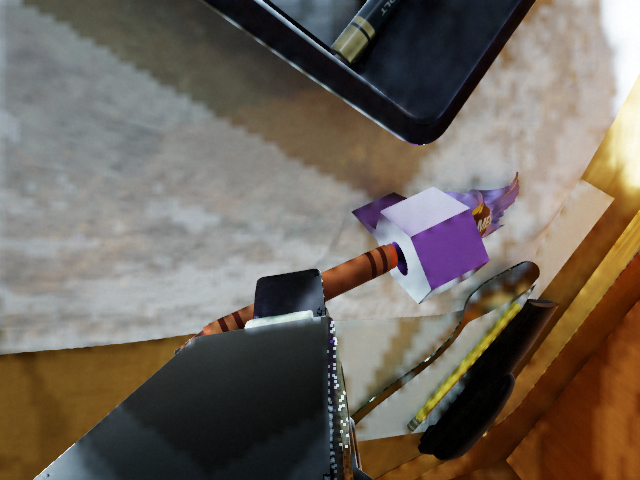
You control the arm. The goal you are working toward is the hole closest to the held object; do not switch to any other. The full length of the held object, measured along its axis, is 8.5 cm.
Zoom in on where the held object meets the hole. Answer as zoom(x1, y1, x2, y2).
zoom(310, 160, 460, 310)
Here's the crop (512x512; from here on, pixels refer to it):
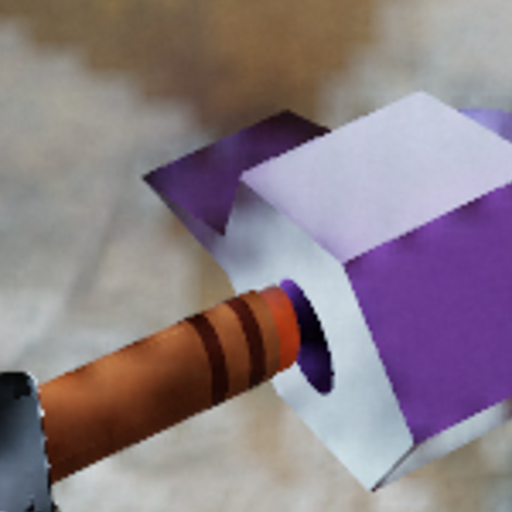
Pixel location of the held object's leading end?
(283, 324)
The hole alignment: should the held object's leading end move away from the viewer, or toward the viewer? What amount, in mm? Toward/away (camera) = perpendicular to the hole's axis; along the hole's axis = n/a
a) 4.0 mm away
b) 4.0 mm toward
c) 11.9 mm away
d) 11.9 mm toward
c
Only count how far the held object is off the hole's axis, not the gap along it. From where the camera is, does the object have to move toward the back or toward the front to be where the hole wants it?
back
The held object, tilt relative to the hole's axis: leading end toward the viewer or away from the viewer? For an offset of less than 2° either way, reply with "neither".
away
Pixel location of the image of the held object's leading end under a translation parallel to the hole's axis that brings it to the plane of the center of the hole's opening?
(327, 303)
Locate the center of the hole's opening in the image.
(305, 337)
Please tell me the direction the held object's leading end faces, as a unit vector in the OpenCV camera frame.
[0.89, -0.37, 0.28]
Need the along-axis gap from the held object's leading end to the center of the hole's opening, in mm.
5.8 mm
